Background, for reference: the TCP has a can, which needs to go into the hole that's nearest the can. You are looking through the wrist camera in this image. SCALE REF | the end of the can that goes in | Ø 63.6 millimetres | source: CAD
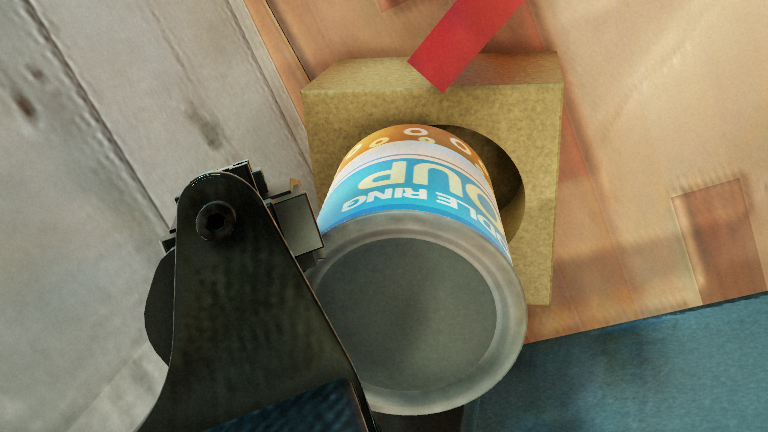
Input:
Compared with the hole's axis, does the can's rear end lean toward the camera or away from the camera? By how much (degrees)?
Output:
toward, 5.2°
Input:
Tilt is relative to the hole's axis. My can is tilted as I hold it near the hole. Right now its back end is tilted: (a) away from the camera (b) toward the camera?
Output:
b
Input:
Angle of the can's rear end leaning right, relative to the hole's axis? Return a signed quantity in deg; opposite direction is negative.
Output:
7.1
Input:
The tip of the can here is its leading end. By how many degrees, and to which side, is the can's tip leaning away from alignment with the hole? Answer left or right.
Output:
7.1 degrees, left
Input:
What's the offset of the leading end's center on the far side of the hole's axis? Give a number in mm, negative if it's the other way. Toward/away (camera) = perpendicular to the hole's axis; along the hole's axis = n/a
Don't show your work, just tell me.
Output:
-0.3
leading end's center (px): (411,202)
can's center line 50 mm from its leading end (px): (407,265)
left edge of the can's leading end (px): (333,180)
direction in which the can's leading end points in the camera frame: [0.07, -0.42, 0.90]
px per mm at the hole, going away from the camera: 2.2
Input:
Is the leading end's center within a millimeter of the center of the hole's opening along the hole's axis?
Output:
no
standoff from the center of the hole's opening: 10.2 mm
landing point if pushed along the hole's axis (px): (415,191)
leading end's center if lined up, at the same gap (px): (440,212)
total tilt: 8.8°
